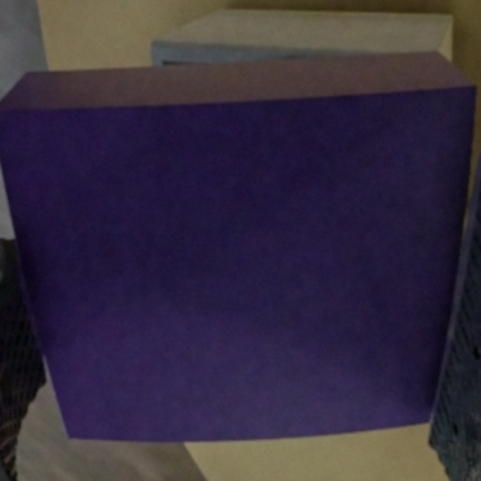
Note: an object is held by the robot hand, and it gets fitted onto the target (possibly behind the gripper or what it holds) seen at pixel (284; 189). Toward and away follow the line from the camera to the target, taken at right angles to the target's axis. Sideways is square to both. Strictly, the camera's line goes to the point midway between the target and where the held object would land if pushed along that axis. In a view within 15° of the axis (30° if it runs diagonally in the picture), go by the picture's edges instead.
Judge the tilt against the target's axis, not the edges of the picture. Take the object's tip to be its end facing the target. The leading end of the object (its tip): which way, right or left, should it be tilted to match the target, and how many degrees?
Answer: Right, 21°
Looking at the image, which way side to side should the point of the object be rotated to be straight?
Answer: Right
